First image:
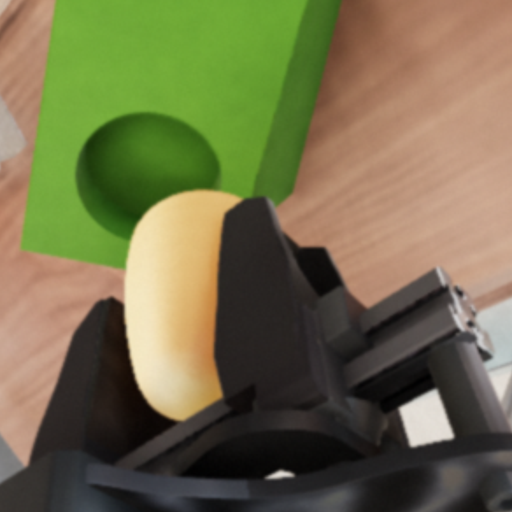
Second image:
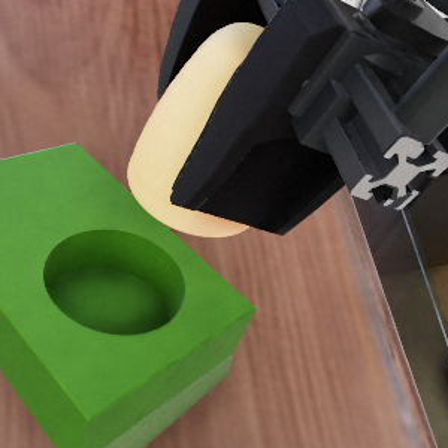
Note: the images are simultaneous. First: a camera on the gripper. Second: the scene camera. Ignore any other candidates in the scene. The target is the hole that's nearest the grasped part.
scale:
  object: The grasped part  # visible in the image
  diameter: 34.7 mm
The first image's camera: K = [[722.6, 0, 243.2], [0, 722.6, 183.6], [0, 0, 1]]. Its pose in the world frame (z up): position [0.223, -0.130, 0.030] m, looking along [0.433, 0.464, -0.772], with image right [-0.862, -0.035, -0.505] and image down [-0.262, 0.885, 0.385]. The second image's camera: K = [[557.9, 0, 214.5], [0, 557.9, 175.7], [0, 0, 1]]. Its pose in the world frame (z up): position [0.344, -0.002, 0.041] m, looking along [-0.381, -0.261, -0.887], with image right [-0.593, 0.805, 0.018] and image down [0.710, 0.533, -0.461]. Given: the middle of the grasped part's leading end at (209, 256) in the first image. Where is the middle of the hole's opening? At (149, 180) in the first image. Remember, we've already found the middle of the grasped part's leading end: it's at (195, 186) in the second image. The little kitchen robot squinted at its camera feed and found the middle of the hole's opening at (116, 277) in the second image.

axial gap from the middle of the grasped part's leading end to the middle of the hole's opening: 27 mm
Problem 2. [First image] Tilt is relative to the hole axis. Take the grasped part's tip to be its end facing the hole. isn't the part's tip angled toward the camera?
yes
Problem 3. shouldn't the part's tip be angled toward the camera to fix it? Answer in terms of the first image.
no
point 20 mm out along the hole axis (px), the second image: (134, 218)
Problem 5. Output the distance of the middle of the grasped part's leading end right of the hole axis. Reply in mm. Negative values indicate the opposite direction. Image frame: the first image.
16
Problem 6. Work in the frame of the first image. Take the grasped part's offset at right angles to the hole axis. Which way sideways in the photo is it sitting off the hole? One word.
right
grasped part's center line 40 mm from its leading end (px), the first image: (185, 386)
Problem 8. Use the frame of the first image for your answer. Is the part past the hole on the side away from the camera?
Yes
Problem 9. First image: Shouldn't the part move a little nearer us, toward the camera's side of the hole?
Yes
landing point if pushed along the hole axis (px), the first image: (209, 202)
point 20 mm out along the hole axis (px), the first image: (142, 218)
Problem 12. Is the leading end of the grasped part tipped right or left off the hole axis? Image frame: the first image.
right
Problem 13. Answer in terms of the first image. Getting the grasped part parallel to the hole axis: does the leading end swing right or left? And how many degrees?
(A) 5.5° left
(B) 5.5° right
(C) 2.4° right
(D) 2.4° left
A
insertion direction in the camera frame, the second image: [-0.30, 0.79, 0.53]
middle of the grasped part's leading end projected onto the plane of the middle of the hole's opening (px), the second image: (168, 261)
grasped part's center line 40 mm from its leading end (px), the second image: (249, 47)
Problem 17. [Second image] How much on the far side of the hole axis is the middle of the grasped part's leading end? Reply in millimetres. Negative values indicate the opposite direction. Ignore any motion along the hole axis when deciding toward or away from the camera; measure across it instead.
11
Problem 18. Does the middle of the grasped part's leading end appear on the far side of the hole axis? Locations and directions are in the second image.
yes
